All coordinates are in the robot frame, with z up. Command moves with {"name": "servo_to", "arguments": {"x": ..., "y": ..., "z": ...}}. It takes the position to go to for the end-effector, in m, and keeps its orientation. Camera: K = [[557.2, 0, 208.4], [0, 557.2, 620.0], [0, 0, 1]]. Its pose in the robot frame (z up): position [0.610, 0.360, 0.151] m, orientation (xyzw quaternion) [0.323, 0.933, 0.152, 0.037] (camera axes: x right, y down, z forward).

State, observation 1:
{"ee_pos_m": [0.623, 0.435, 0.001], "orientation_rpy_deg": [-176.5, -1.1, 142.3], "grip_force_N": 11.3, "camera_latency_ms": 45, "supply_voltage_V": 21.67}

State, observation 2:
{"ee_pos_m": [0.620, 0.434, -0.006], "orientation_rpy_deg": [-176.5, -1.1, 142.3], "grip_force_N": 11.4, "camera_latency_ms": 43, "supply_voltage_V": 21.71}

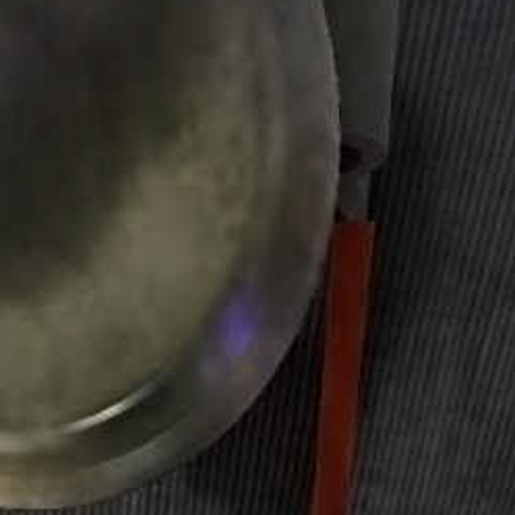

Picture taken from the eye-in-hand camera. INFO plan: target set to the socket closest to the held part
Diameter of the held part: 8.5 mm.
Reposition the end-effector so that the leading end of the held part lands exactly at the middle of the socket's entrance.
{"name": "servo_to", "arguments": {"x": 0.618, "y": 0.421, "z": -0.005}}
